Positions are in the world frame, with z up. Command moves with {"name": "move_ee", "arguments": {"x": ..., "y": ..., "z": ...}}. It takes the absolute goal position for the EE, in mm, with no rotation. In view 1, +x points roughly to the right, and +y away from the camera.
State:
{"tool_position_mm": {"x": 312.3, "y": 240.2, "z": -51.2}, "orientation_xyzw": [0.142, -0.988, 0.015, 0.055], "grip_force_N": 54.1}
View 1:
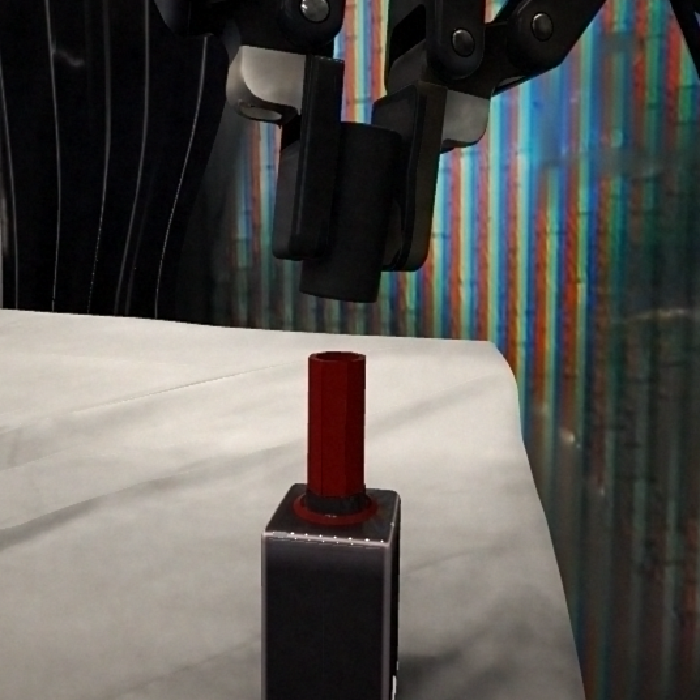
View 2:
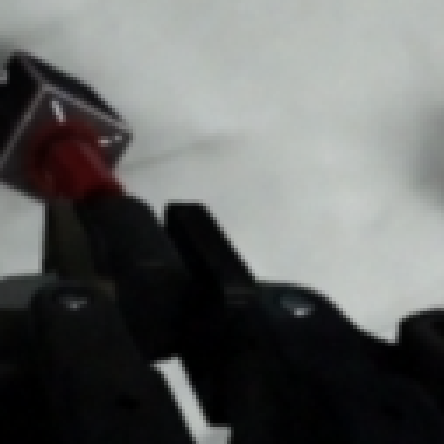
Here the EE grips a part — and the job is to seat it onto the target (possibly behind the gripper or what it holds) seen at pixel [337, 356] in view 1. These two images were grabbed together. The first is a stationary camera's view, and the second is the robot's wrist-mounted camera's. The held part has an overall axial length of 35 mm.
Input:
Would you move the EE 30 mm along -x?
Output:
{"name": "move_ee", "arguments": {"x": 282.3, "y": 240.2, "z": -51.2}}

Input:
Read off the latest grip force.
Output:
54.1 N
